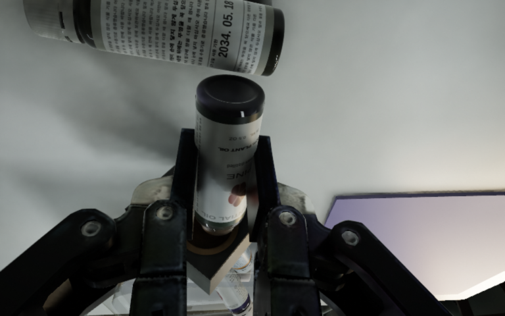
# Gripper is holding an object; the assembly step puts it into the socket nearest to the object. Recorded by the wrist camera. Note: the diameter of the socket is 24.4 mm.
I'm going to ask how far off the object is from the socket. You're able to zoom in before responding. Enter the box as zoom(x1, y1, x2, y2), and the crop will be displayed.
zoom(120, 60, 350, 290)
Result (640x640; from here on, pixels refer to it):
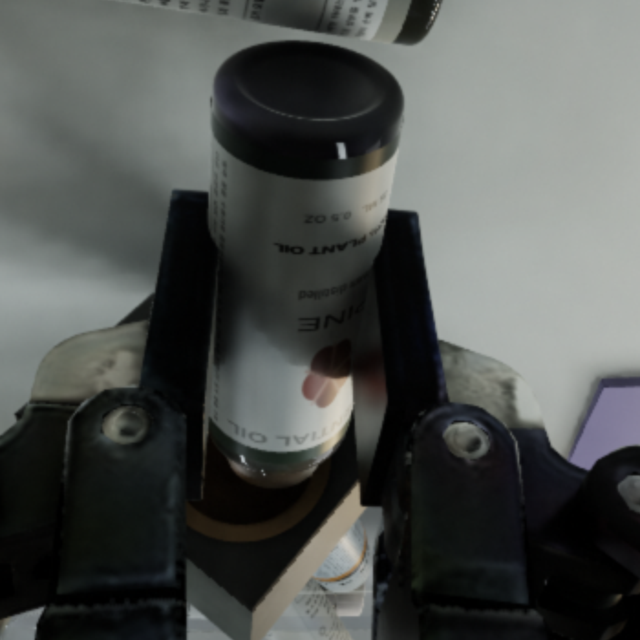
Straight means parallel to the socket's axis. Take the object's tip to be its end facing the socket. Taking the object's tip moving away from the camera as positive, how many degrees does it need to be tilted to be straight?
15°
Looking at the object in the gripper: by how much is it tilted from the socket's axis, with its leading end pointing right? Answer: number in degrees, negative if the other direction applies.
-1
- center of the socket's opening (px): (243,455)
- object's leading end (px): (273,449)
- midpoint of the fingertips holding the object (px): (290,250)
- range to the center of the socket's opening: 16.2 cm
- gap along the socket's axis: 3.5 mm
